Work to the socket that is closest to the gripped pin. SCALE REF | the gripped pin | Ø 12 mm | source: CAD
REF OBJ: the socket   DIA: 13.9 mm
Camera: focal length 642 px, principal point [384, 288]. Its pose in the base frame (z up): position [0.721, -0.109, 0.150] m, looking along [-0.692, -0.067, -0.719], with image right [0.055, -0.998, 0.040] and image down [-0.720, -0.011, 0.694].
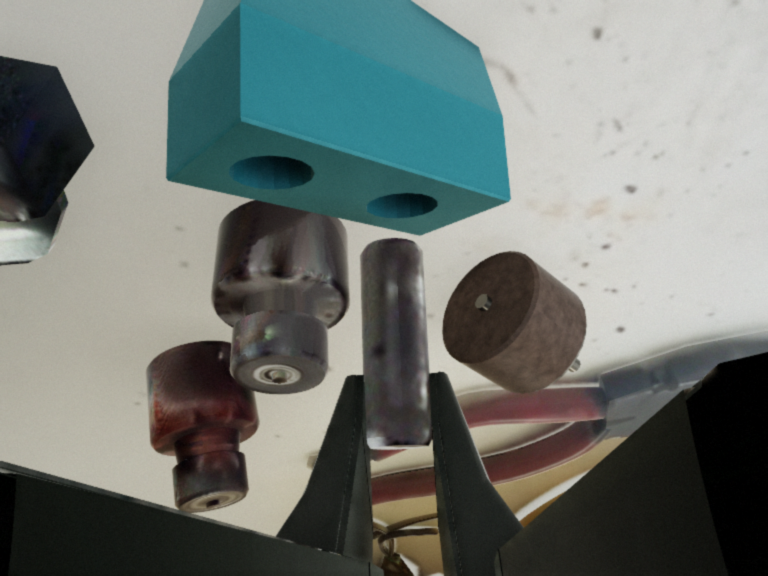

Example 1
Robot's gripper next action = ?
Swing the gripped pin's rear end 4.9 degrees farther from the camera, pivoting on its leading end. Move the gripped pin 2.5 mm right. Then guide it straight in.
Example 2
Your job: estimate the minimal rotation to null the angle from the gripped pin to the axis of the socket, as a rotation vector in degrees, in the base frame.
[1, -5, 0]
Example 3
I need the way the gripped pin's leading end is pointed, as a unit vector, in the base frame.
[0.47, 0.03, -0.88]
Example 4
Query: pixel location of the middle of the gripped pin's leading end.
[391, 247]
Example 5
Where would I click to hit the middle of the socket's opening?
[401, 206]
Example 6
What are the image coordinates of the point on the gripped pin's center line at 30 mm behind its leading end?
[398, 404]
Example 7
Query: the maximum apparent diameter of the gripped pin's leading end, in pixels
62 px
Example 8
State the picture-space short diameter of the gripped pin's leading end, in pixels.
23 px
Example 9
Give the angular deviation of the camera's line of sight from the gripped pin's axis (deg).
68.6 degrees
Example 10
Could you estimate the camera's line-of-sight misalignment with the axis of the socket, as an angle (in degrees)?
70.0 degrees
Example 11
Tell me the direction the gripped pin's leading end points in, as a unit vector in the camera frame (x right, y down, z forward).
[-0.04, -0.95, 0.31]
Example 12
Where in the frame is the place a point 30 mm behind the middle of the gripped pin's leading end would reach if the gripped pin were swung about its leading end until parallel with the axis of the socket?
[400, 405]
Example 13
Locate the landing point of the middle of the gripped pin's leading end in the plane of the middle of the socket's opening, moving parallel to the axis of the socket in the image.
[389, 207]
